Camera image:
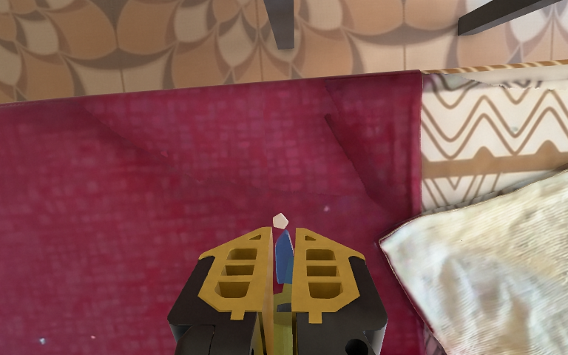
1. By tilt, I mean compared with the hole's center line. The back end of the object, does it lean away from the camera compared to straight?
No
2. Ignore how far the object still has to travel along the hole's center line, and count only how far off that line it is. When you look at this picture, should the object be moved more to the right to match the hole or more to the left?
right
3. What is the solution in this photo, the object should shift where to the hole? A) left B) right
B
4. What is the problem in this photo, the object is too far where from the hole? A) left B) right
A
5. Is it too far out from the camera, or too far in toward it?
Too far in toward the camera, 7 mm.
